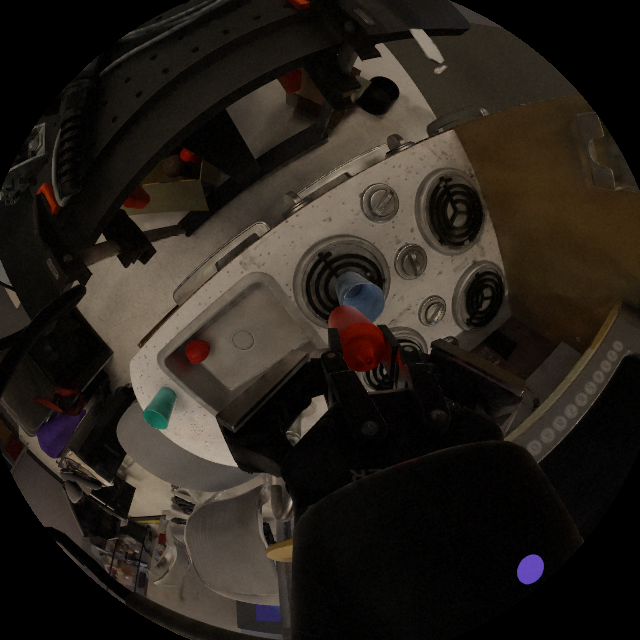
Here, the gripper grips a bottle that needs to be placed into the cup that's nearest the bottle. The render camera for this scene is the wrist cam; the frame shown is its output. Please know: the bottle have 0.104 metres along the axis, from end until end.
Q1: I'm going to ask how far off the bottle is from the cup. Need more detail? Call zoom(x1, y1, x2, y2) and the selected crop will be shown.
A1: zoom(240, 230, 450, 440)
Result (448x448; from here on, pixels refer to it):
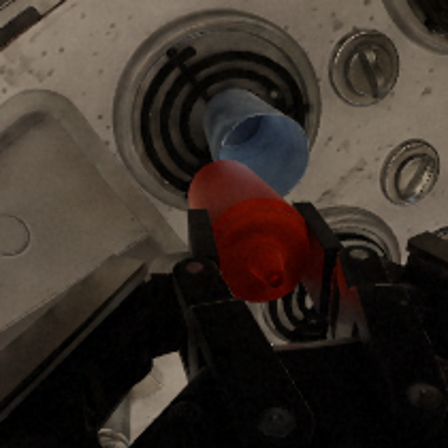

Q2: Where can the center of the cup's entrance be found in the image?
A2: x=264, y=159

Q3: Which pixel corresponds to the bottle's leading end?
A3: x=224, y=194

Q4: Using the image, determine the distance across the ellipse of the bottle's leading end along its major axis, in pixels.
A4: 72

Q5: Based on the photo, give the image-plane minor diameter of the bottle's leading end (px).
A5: 69

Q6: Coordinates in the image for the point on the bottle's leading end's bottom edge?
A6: x=223, y=229

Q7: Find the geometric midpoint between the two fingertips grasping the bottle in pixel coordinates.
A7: x=249, y=226

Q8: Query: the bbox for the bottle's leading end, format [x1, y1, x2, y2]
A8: [188, 159, 259, 229]

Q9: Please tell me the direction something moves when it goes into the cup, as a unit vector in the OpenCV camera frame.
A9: [-0.14, -0.42, 0.90]

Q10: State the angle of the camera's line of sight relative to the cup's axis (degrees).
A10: 28

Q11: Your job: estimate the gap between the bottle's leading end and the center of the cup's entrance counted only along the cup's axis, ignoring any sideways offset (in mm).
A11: 14

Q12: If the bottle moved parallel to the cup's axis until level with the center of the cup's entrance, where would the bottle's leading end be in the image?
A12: x=217, y=182

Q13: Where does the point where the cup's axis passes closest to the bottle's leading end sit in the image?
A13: x=273, y=171

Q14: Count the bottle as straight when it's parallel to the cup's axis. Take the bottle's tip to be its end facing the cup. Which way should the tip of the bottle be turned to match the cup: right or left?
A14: Left

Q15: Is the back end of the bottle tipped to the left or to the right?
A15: left

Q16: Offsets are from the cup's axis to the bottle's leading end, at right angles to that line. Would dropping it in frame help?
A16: No

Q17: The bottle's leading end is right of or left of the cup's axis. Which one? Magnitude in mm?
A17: 23 mm left

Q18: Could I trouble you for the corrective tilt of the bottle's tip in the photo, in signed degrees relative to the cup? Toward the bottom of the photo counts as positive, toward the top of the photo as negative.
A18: -13°

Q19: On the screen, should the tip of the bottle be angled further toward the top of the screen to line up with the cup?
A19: Yes
